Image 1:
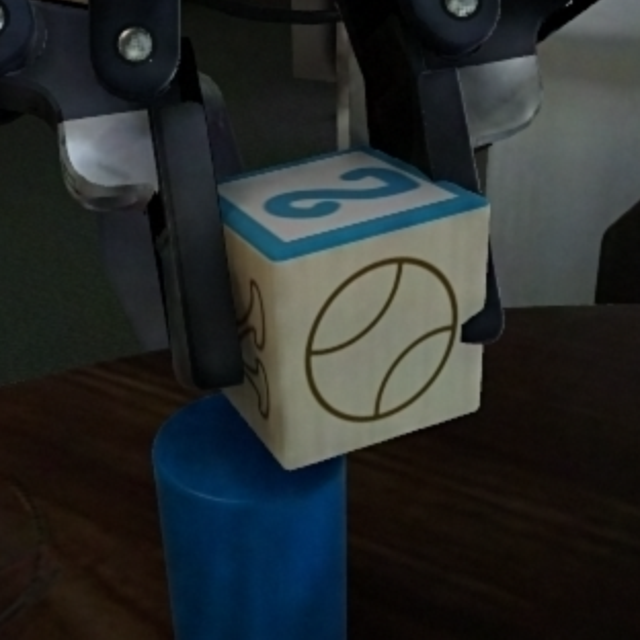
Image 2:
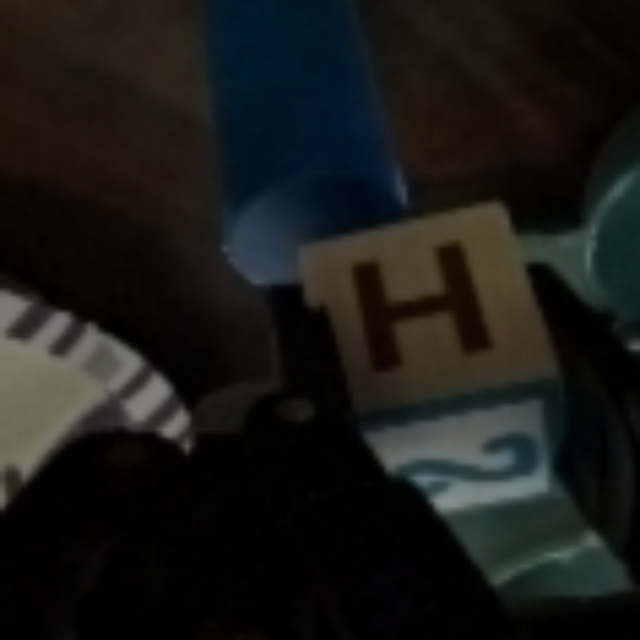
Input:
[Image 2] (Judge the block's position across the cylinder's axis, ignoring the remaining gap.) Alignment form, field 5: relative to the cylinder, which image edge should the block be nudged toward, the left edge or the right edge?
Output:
Left edge
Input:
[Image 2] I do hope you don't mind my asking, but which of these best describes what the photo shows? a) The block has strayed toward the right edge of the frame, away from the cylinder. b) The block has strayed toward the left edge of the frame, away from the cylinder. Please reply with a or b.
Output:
a
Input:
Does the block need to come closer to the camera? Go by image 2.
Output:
Yes.
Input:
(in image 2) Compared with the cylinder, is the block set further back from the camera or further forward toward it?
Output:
Further back
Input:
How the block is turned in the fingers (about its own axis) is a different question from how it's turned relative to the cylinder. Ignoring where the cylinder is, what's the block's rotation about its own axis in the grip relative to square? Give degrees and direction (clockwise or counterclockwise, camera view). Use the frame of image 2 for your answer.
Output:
12° counterclockwise
